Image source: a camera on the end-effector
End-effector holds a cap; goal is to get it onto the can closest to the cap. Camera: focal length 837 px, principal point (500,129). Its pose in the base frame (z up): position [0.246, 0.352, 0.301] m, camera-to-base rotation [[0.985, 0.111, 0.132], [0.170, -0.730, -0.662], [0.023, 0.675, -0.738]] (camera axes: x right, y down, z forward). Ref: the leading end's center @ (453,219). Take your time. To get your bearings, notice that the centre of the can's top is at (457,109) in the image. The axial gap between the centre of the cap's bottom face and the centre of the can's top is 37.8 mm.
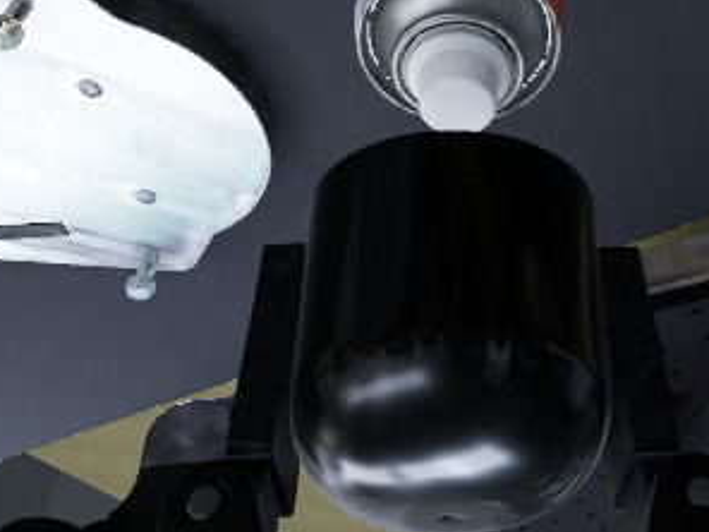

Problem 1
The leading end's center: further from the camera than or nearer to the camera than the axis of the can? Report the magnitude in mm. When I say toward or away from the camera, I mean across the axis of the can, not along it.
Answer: nearer, 5.6 mm

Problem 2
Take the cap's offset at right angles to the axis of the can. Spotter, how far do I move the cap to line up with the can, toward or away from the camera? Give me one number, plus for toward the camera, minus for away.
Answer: -5.6 mm

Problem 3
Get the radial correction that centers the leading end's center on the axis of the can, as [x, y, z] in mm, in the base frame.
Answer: [1.1, -5.5, 0.0]

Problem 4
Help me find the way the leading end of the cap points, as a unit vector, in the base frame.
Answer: [-0.03, 0.13, -0.99]

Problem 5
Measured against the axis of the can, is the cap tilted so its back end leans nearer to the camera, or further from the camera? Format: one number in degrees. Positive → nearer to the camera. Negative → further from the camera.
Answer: -7.6

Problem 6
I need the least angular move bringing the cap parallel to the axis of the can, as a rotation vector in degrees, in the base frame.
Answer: [-7, -2, 0]
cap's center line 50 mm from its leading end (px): (451,501)
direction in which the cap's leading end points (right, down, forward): [-0.03, -0.77, 0.64]
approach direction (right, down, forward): [-0.02, -0.67, 0.74]
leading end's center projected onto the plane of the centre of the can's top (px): (456,90)
